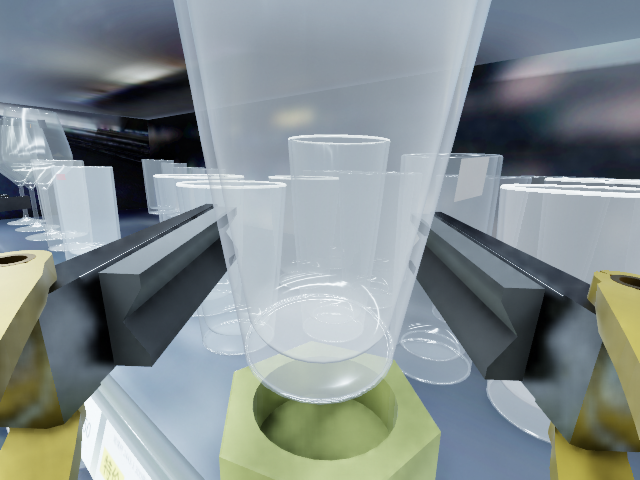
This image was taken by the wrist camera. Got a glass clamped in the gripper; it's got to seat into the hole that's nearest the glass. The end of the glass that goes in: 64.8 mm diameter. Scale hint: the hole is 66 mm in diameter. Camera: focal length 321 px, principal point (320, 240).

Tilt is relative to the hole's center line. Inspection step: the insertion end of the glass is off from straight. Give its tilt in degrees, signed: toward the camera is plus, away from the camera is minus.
-14°
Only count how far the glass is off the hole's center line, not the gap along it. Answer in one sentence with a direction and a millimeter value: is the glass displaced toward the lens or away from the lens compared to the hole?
It is displaced 6 mm toward the lens.
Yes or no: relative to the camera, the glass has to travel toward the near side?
No
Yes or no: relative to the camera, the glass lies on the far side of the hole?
No
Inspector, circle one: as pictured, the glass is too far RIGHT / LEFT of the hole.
Left
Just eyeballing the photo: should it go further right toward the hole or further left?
It should go further right.
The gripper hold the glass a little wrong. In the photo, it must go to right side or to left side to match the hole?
Right side
